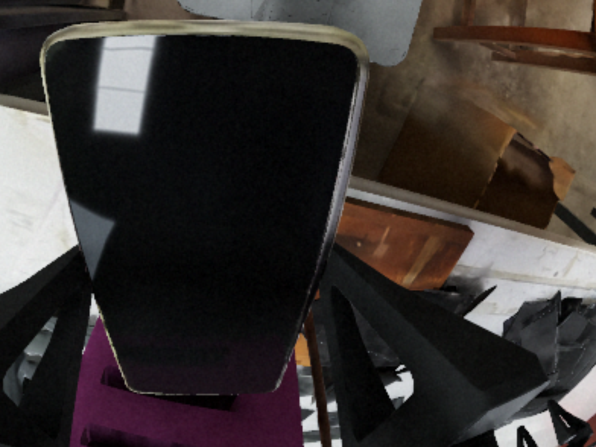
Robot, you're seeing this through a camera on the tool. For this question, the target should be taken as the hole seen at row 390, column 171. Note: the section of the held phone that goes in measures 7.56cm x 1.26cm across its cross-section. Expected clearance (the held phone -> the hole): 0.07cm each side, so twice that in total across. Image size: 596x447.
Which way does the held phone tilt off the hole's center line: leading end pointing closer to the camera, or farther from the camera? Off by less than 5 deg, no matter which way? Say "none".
farther

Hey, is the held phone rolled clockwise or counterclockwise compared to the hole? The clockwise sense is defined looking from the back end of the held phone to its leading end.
counterclockwise

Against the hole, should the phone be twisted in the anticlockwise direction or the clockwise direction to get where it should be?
clockwise

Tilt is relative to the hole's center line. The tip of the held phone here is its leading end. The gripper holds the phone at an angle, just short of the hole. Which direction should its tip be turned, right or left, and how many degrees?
Left, 10 degrees

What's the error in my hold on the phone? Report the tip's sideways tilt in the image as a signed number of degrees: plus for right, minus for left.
10°

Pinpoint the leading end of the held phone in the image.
(203, 386)

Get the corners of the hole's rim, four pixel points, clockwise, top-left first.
(106, 363), (240, 392), (239, 412), (99, 383)

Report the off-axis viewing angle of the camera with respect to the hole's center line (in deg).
29

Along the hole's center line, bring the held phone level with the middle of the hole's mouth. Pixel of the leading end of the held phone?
(197, 400)

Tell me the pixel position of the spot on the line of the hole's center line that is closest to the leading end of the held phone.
(175, 376)
